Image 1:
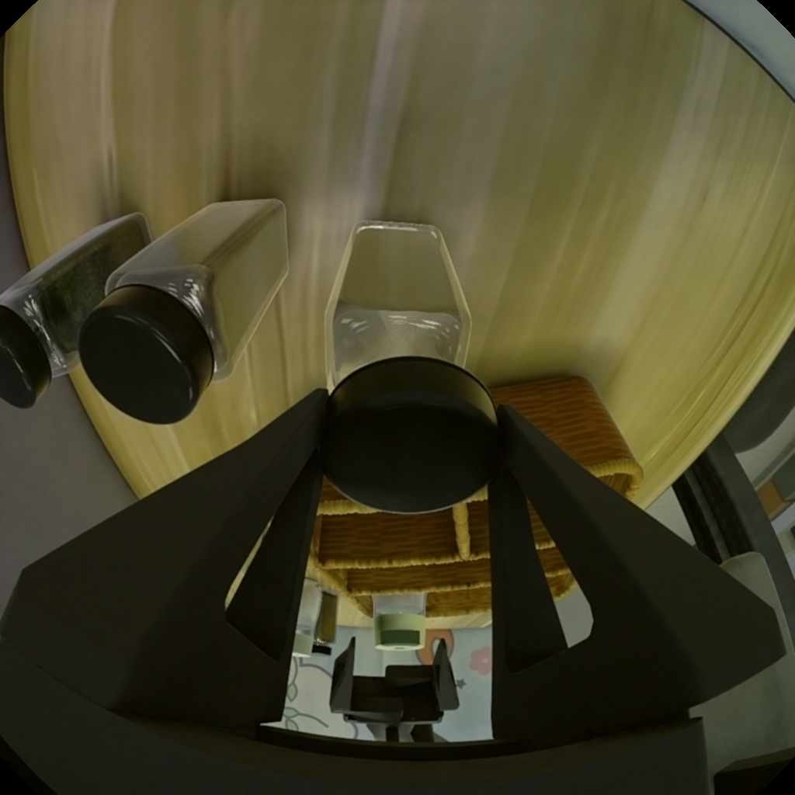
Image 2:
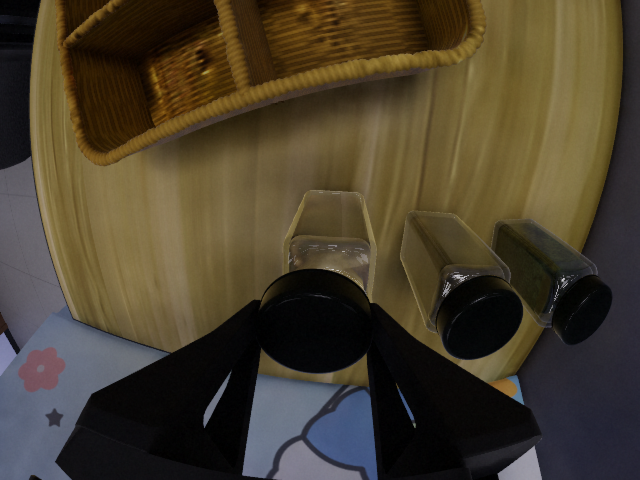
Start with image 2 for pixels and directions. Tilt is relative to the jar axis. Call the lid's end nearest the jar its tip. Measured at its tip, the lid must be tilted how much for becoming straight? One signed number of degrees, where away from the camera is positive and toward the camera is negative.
+2°
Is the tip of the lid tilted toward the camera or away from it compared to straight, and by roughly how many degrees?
Toward the camera, 2°
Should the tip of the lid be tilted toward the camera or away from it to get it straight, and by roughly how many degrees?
Away from the camera, 2°
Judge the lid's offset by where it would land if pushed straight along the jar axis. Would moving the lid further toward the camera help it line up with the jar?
Yes
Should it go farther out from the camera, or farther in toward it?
Farther in toward the camera, 1.0 mm.
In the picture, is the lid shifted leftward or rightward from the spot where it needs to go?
It's shifted leftward.
